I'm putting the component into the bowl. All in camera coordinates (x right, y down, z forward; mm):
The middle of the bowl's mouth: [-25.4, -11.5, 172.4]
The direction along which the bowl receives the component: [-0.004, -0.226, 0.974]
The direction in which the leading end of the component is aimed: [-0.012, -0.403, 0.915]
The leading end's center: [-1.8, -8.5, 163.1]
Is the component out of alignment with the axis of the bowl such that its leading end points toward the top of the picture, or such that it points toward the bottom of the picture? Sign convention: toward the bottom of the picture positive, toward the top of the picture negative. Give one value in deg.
-11
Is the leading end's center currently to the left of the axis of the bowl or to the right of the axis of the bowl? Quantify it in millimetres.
Right, 23.5 mm
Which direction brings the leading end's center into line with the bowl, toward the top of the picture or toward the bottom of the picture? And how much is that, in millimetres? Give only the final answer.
Up, 0.8 mm
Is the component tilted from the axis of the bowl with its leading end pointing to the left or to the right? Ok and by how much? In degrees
0°
